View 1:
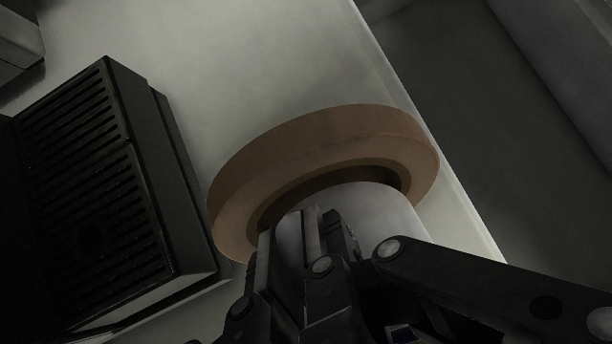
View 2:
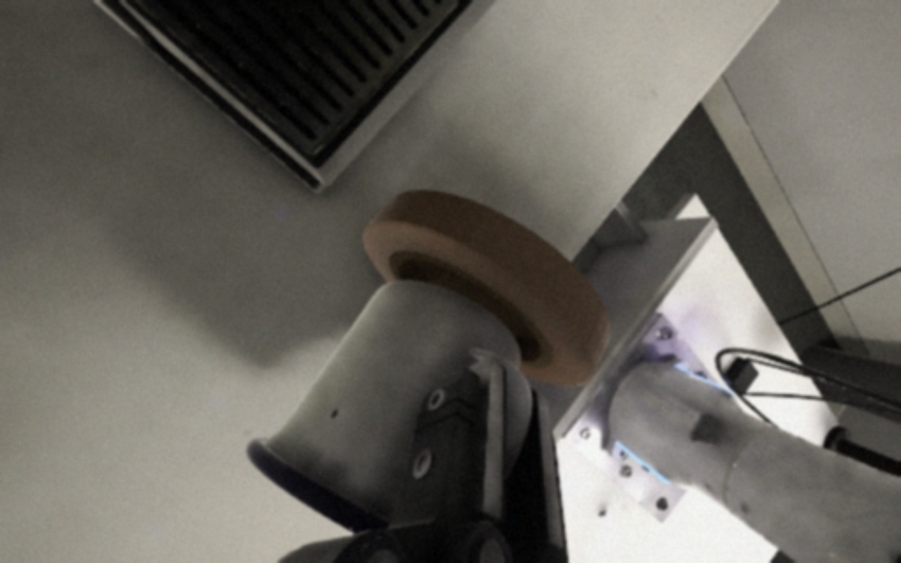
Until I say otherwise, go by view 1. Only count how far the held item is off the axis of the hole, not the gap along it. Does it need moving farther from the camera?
No.
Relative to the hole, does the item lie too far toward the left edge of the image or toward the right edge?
It lies too far toward the right edge.
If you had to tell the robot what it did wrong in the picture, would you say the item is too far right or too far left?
I'd say it's too far right.
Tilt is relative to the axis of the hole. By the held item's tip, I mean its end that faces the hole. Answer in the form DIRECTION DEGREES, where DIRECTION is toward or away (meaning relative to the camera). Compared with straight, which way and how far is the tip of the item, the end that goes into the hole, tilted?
away 13
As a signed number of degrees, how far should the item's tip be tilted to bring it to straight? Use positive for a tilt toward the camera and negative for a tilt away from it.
+13°
